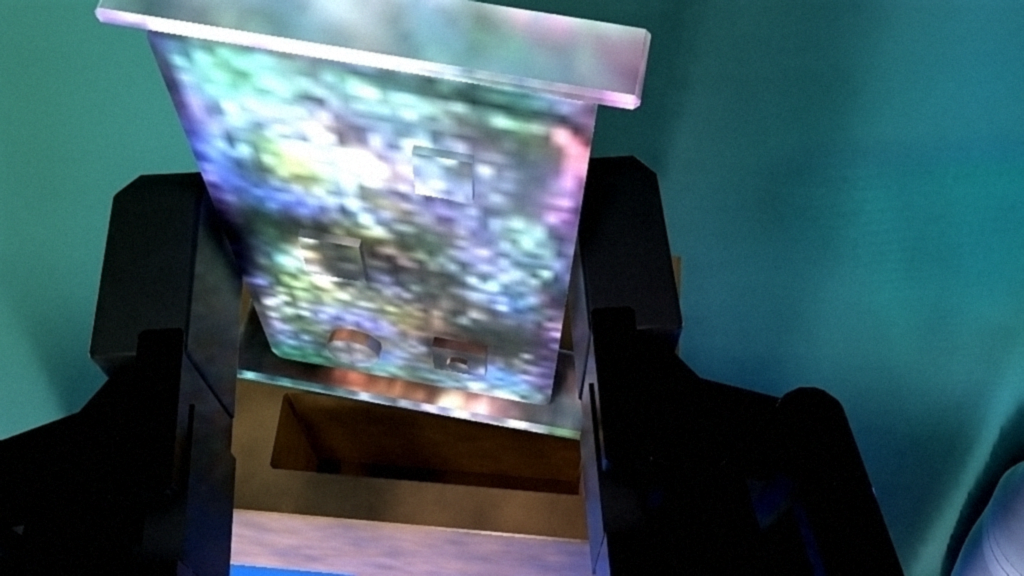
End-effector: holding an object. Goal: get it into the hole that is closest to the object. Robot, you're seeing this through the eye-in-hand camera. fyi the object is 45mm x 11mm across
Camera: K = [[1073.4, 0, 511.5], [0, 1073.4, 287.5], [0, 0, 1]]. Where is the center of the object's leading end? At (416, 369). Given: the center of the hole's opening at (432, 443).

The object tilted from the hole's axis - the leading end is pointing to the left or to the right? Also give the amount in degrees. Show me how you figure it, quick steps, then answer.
Leading end at (416, 369)
50 mm back along its center line: (386, 127)
If it were straight, that would be at (370, 142)
The difference has a component of 18.1 px to the right
At about 12.04 px/mm, that's 18.1 / 12.04 = 1.5 mm
Its rear end leans asin(1.5 / 50) = 2° that way, so its leading end points to the left
Answer: Left, 2°
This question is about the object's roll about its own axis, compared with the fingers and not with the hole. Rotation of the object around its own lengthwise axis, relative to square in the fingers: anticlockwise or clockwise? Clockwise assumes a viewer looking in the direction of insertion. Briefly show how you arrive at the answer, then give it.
Across its leading end, its midline runs from (241, 337) to (594, 401)
Square in the fingers, that would run from (233, 377) to (595, 361)
So it's rolled about 14° clockwise
Answer: Clockwise
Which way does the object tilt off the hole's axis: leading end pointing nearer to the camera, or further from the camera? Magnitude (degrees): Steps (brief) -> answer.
If it were straight, the object would be seen about 23° from end-on
It's seen about 24° from end-on
Its rear end leans 24 - 23 = 1° further from the camera, so its leading end points nearer to the camera
Answer: Nearer, 1°
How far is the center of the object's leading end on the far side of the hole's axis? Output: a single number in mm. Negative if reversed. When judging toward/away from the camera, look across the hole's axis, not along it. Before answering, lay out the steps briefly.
Leading end at (416, 369), hole at (432, 443)
Gap along the axis ≈ 24.6 mm
Pushed straight in, it lands at (428, 433)
Its miss has a component of 10.6 px further from the camera
Scale that way ≈ 6.57 px/mm
Offset = 10.6 / 6.57 = 1.6 mm
Answer: 1.6
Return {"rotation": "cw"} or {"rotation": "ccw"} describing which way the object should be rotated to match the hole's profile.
{"rotation": "ccw"}
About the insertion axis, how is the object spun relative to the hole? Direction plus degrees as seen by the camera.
CW 5°
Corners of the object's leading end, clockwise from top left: (254, 299), (600, 361), (587, 443), (228, 376)
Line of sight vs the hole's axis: 19°
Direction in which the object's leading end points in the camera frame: [-0.03, 0.47, 0.88]
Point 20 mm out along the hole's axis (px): (423, 393)
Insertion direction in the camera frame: [0.00, 0.45, 0.90]
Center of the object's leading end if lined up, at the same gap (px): (420, 380)
